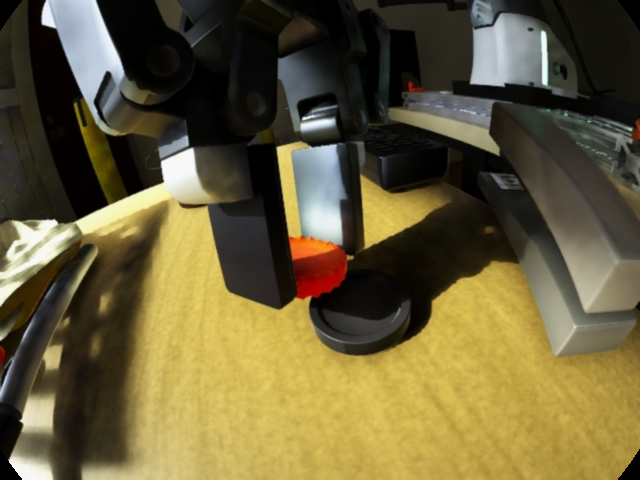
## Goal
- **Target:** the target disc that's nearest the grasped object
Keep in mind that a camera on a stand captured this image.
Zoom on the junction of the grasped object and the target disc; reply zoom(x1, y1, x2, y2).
zoom(210, 100, 580, 470)
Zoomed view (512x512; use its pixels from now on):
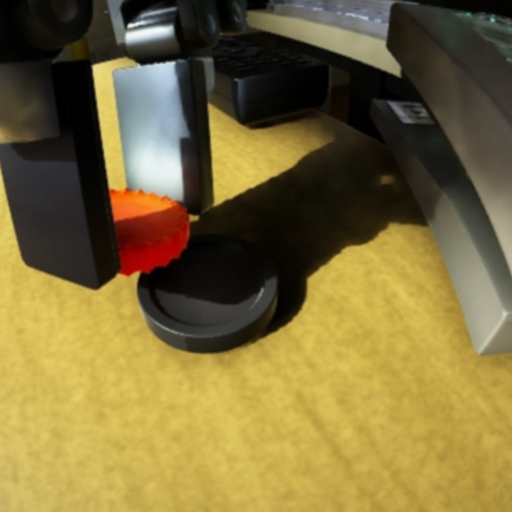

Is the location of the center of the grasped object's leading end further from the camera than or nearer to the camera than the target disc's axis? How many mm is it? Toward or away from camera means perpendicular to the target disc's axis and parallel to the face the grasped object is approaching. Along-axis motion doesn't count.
further, 9.6 mm

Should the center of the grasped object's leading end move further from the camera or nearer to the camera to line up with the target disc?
nearer

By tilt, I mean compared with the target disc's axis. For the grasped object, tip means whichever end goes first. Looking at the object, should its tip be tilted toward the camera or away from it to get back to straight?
away

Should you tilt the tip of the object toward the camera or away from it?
away
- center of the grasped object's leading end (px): (118, 238)
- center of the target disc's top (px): (206, 278)
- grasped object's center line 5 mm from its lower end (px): (117, 219)
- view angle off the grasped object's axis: 61 deg
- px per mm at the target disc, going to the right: 4.5
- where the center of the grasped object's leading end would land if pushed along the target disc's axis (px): (126, 265)
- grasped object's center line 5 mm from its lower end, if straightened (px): (113, 221)
